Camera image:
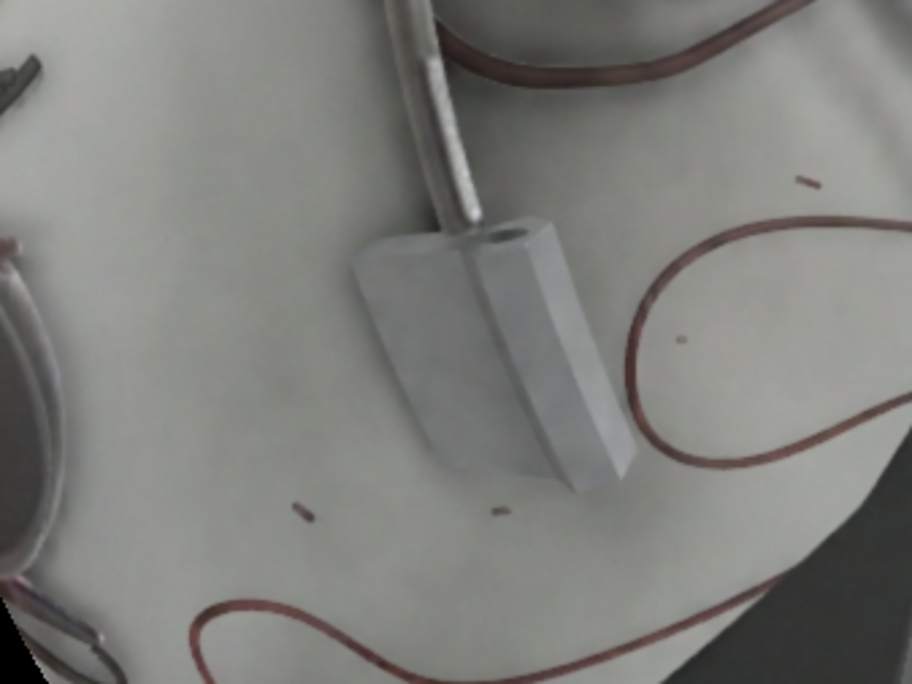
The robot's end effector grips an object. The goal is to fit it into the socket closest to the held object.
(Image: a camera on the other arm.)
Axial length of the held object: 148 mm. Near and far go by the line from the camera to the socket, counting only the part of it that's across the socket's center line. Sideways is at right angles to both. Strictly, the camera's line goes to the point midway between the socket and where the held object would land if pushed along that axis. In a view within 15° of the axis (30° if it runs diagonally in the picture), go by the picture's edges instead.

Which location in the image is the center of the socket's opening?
[503, 235]
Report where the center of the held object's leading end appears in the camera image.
[466, 239]
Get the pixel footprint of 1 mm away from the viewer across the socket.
1.4
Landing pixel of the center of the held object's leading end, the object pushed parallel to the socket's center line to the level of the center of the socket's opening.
[467, 242]
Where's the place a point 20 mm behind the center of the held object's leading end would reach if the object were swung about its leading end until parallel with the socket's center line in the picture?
[435, 136]
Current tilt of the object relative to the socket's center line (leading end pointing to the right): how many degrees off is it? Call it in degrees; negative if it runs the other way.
-1
